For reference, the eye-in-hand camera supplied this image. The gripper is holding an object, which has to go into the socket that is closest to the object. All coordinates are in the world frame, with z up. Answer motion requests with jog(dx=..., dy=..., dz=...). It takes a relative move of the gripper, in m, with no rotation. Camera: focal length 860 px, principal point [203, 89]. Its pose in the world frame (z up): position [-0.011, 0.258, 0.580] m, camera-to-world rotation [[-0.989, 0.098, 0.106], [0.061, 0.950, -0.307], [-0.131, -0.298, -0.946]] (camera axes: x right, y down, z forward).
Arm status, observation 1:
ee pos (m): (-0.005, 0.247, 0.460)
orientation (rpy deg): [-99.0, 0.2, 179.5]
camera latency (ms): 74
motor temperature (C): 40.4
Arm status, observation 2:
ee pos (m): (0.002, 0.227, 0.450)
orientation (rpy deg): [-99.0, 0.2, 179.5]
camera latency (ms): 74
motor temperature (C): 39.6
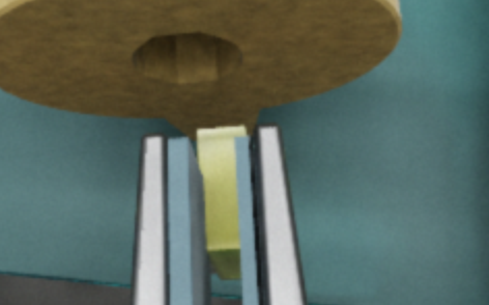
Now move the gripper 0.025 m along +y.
jog(dx=0.000, dy=0.025, dz=0.000)
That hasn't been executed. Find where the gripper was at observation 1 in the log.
(-0.005, 0.247, 0.460)
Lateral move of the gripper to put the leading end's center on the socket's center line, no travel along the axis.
jog(dx=0.006, dy=0.000, dz=0.003)
